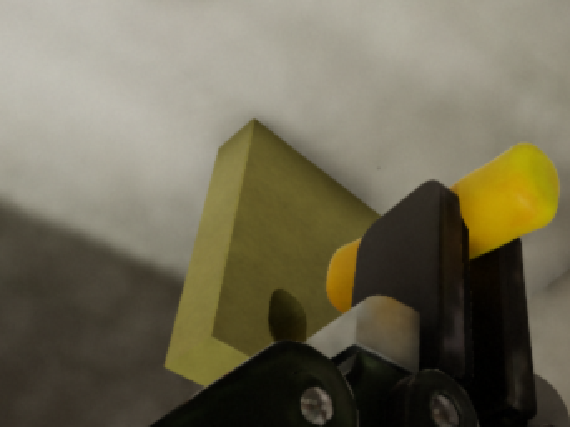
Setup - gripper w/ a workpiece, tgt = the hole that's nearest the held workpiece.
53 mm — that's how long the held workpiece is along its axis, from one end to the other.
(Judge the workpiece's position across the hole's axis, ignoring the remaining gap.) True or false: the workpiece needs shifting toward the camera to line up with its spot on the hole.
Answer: False

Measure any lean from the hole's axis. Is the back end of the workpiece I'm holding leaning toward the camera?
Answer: Yes.

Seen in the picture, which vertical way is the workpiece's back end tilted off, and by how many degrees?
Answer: Down, 3°

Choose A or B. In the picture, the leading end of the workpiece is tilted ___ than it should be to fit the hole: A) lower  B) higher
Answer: B

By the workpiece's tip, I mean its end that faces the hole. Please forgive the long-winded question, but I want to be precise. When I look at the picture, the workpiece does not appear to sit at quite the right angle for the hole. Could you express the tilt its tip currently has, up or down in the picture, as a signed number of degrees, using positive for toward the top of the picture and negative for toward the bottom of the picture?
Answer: +3°
